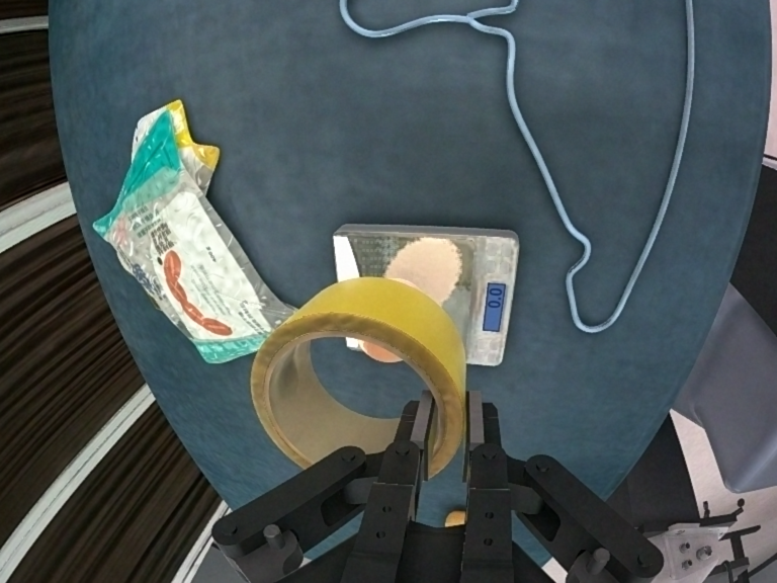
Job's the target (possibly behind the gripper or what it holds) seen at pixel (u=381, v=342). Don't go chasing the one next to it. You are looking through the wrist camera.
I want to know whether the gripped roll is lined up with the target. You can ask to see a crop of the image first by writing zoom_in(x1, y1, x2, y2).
zoom_in(310, 210, 550, 450)
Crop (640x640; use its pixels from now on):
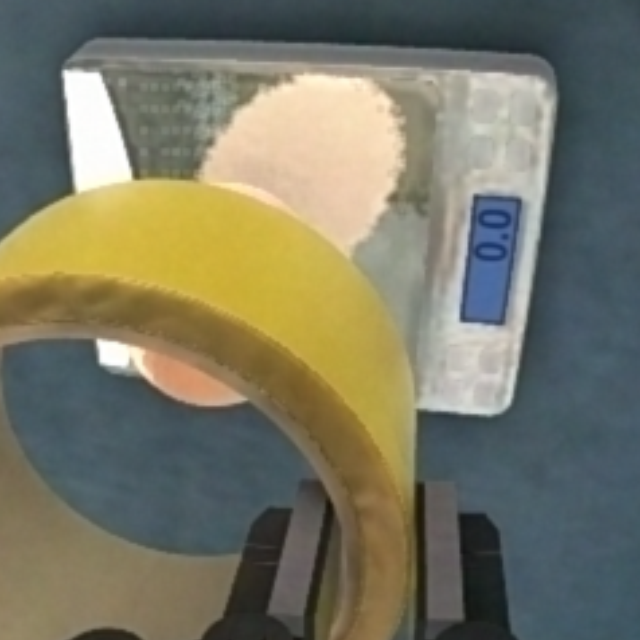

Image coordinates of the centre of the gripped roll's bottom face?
(175, 406)

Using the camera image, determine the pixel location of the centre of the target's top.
(191, 353)

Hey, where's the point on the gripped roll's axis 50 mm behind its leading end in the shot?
(109, 545)

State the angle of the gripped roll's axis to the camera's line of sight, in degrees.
32 degrees

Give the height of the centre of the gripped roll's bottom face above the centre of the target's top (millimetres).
15.0 mm

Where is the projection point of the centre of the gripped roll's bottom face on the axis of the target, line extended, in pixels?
(172, 395)

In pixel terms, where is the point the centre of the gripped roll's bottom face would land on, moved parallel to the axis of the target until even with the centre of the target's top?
(195, 364)

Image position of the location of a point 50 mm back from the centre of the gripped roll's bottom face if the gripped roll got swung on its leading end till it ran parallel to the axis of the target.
(94, 583)

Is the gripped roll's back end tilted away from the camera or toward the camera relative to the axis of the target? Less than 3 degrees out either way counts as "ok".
toward

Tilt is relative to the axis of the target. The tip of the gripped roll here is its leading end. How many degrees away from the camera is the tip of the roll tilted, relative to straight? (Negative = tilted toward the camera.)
13°
